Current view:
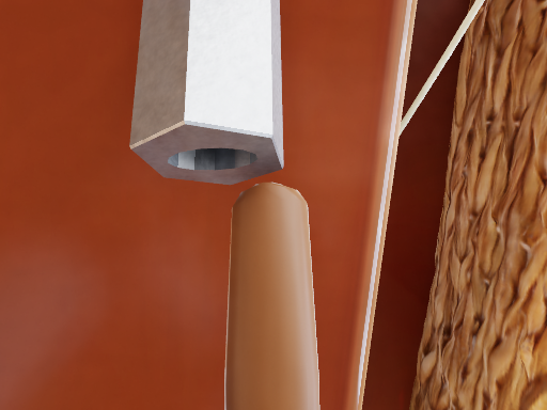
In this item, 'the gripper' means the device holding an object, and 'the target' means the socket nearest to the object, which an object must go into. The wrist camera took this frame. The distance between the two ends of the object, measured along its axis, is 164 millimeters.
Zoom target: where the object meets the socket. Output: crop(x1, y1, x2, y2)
crop(100, 80, 430, 410)
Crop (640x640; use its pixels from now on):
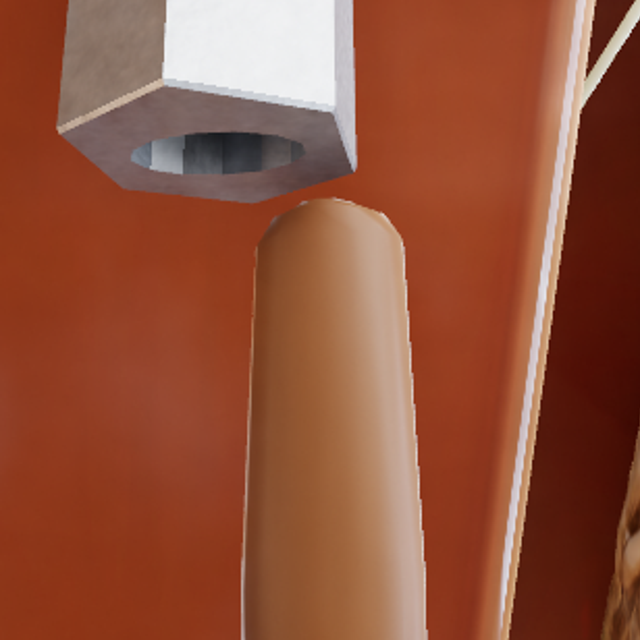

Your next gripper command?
Move the object 12.2 mm left and 6.2 mm to the near side. Then slide it straight in.

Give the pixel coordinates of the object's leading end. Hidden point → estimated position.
(327, 213)

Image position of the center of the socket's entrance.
(216, 154)

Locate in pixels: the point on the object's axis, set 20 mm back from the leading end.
(329, 391)

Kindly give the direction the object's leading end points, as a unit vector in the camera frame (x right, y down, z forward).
[-0.01, -0.96, 0.29]

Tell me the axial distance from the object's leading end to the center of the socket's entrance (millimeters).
4.3

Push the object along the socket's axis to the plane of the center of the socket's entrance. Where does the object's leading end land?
(327, 177)

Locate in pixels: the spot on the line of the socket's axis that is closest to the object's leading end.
(215, 192)

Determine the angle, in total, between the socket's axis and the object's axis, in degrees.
0
